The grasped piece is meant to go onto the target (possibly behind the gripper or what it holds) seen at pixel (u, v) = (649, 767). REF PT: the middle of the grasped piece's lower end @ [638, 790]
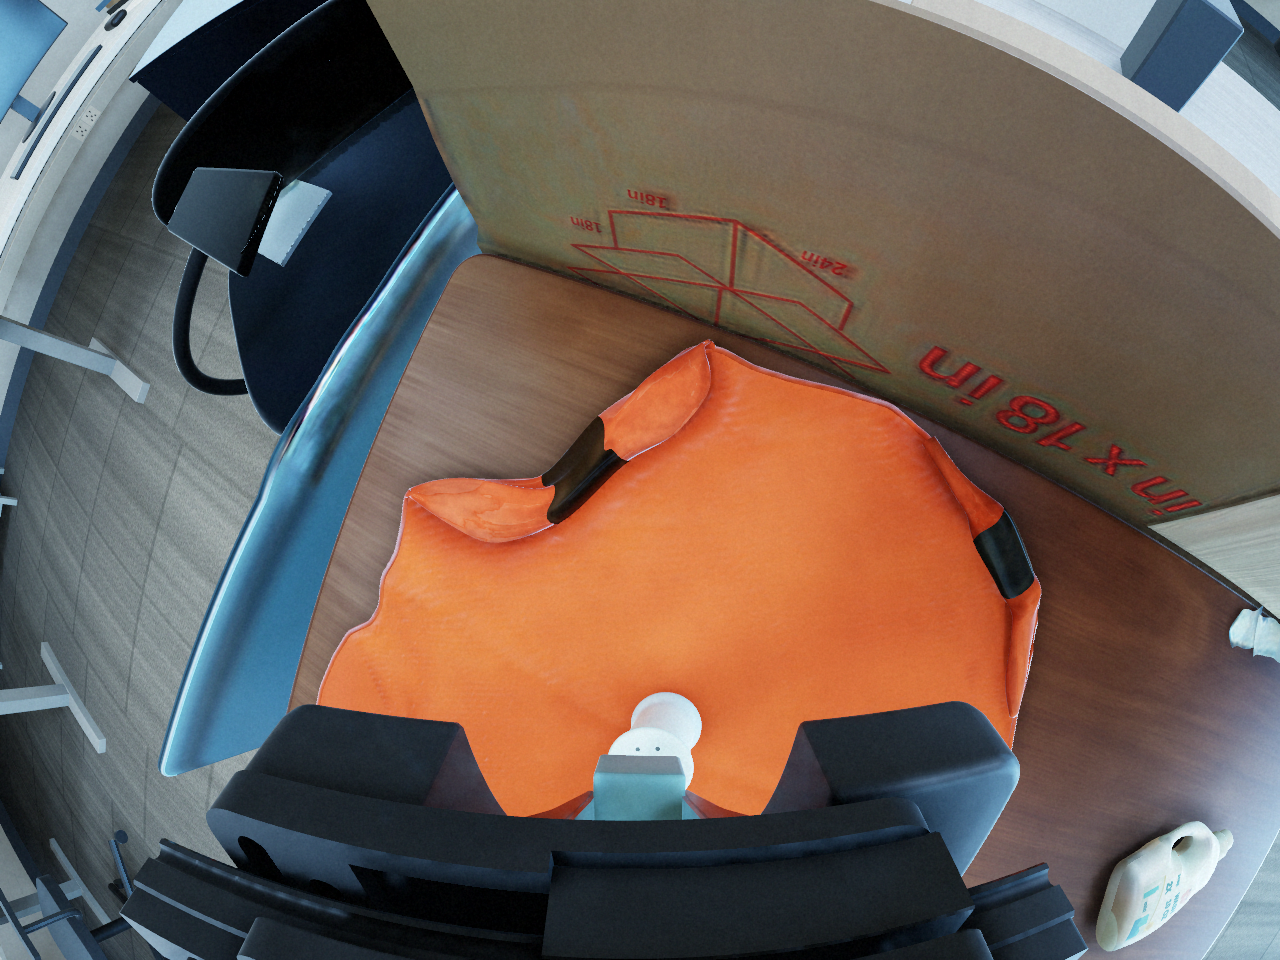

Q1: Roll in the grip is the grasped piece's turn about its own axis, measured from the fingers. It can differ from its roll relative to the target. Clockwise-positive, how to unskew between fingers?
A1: -2°
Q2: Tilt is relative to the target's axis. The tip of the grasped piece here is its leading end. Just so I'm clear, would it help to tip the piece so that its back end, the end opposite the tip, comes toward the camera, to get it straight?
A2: No
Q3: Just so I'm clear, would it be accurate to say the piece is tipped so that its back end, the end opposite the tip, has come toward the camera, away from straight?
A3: Yes
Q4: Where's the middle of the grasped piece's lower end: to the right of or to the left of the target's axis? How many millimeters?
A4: Left, 0.4 mm
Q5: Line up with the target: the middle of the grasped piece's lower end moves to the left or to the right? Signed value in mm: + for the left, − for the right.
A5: -0.4
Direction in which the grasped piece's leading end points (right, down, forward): [0.00, 0.26, 0.97]
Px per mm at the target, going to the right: 3.0
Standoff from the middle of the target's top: 20.2 mm
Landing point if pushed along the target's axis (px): [648, 766]
